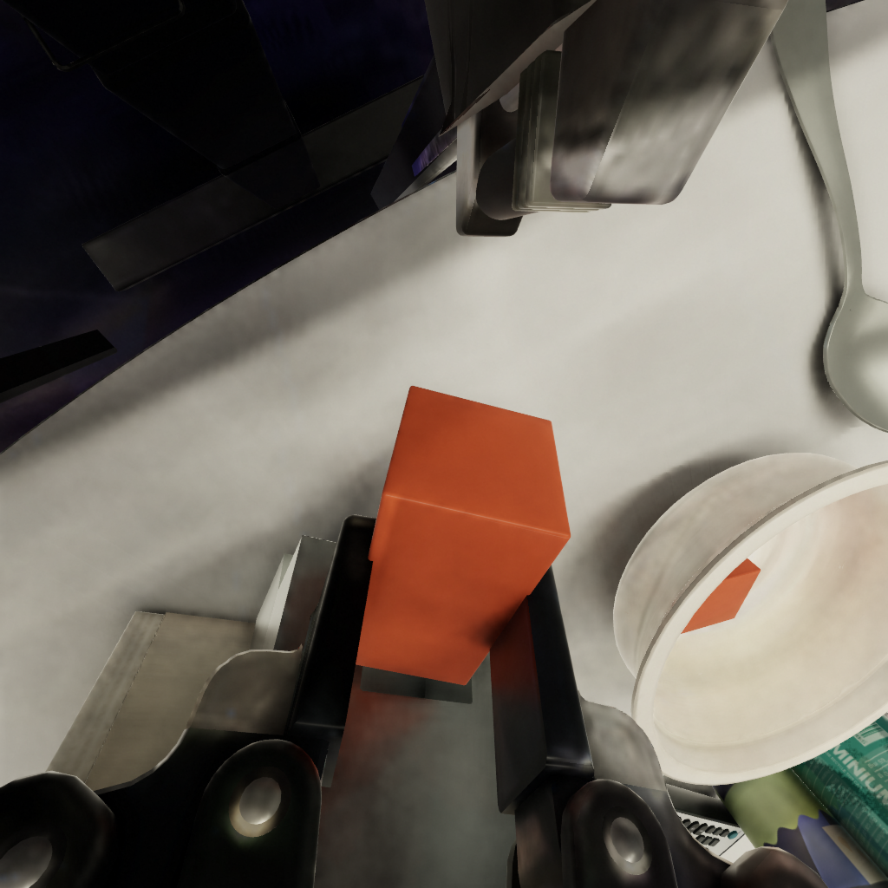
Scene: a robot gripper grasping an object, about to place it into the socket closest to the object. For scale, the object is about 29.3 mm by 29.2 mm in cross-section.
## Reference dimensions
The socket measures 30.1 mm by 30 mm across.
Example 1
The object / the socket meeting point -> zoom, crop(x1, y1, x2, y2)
crop(220, 360, 700, 840)
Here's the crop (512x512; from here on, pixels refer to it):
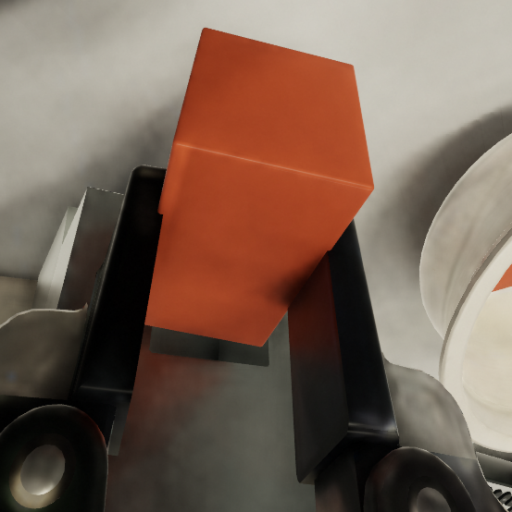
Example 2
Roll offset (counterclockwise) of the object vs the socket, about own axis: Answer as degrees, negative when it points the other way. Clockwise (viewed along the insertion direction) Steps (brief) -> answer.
Across its leading end, its midline runs from (147, 261) to (265, 285)
Matched to the socket, that would run from (146, 267) to (265, 278)
So it's rolled about 7° clockwise
Final answer: -7
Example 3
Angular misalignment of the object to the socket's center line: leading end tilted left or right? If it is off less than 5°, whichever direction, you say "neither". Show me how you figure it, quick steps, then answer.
Leading end at (207, 273)
50 mm back along its center line: (263, 135)
If it were straight, that would be at (317, 168)
The difference has a component of 50.7 px left
At about 5.26 px/mm, that's 50.7 / 5.26 = 9.6 mm
Its tail end leans asin(9.6 / 50) = 11° that way, so its leading end points right
Final answer: Right
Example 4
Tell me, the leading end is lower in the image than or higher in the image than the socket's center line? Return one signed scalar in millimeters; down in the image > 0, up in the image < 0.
-1.7
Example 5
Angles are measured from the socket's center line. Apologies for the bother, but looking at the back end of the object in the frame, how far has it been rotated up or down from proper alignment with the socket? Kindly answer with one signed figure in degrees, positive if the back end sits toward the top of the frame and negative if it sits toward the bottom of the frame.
+5°
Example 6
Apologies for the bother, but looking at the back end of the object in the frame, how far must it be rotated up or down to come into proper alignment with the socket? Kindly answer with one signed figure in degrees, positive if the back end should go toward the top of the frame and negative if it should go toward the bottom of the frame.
-5°
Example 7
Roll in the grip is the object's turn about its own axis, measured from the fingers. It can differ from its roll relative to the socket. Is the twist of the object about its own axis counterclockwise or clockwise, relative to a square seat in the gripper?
Clockwise
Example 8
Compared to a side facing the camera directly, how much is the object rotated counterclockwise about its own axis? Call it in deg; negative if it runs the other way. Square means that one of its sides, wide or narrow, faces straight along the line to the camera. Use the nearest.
13
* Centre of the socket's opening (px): (214, 293)
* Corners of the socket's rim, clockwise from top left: (163, 225), (265, 247), (269, 367), (148, 352)
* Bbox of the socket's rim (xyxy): [148, 225, 269, 367]
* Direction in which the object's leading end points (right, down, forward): [-0.24, 0.73, 0.64]
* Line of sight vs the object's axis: 29°
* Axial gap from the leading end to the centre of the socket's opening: 7.0 mm
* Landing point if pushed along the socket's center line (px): (196, 283)
